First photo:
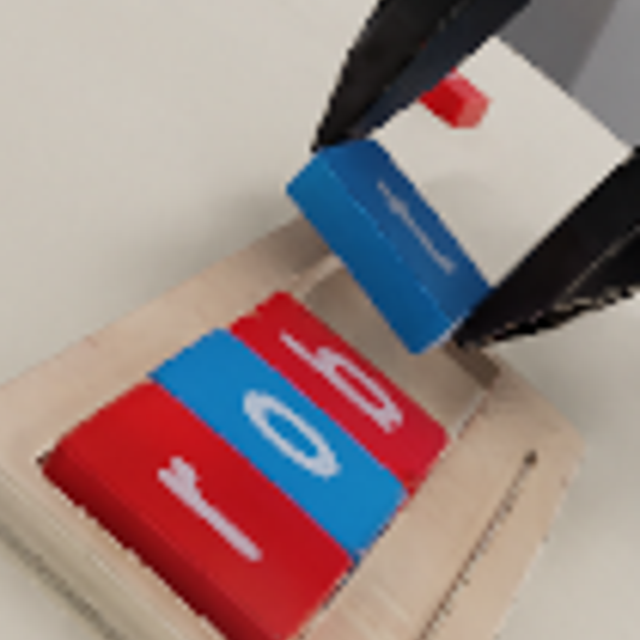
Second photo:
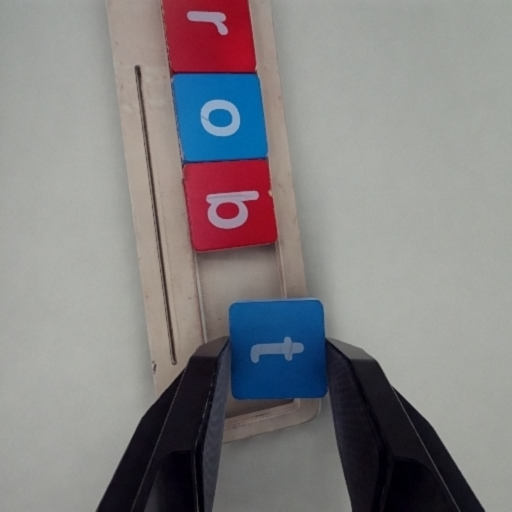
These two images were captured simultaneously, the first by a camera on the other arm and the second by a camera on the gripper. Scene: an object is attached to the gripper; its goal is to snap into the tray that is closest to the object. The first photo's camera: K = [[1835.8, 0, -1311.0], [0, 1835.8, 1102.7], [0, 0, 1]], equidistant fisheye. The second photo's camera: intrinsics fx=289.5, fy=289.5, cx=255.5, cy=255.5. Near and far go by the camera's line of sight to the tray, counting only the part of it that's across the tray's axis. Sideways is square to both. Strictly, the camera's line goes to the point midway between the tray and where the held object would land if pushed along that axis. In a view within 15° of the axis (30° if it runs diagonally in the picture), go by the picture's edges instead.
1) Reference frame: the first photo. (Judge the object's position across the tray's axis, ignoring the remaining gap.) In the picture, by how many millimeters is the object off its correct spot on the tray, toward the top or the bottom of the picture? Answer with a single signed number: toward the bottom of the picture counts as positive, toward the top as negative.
-8.5 mm

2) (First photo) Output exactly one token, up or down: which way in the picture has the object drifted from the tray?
up

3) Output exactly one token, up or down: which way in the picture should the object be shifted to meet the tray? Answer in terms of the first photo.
down

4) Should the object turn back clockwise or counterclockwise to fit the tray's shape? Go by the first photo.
counterclockwise

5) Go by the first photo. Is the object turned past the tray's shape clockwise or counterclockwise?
clockwise

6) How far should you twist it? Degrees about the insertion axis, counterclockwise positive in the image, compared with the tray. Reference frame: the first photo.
+5

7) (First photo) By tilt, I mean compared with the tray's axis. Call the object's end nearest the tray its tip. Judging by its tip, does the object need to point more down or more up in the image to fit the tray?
down

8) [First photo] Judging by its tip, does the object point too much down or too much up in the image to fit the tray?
up

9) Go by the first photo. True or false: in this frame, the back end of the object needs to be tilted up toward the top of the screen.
True

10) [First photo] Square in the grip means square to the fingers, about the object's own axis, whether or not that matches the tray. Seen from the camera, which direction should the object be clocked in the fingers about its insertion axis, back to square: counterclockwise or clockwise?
clockwise

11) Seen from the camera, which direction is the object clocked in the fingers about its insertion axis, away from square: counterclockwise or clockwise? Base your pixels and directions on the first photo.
counterclockwise
